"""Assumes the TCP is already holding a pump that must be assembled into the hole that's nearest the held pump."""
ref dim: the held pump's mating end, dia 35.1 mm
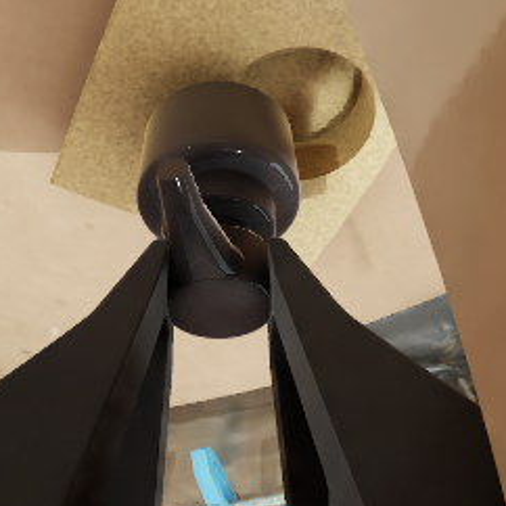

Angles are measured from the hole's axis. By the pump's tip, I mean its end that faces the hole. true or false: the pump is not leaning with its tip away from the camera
true

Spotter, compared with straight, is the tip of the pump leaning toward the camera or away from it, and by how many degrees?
Toward the camera, 4°

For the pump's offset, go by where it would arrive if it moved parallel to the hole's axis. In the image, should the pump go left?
No

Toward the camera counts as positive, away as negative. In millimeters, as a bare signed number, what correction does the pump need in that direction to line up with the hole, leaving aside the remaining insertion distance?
1.0

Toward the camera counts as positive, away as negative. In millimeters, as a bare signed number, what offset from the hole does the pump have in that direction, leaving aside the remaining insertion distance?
-1.0

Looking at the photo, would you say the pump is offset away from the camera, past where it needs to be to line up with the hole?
Yes
